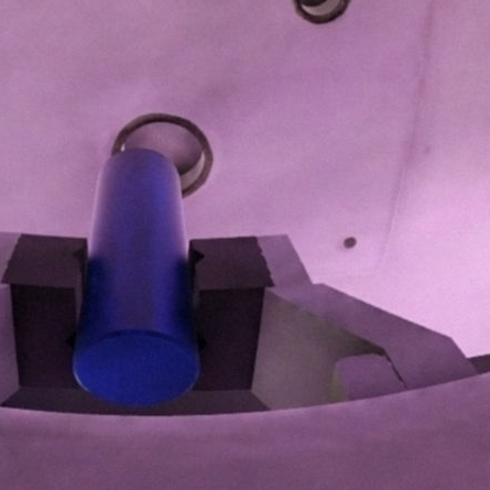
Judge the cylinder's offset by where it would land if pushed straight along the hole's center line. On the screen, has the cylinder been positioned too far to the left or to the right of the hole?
It has been positioned too far to the left.
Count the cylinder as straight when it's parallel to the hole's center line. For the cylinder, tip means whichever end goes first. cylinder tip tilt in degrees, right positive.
-4.5
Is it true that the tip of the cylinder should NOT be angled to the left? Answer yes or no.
yes
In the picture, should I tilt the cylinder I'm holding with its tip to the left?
No
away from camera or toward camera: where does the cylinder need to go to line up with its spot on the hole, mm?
away from camera, 2.3 mm
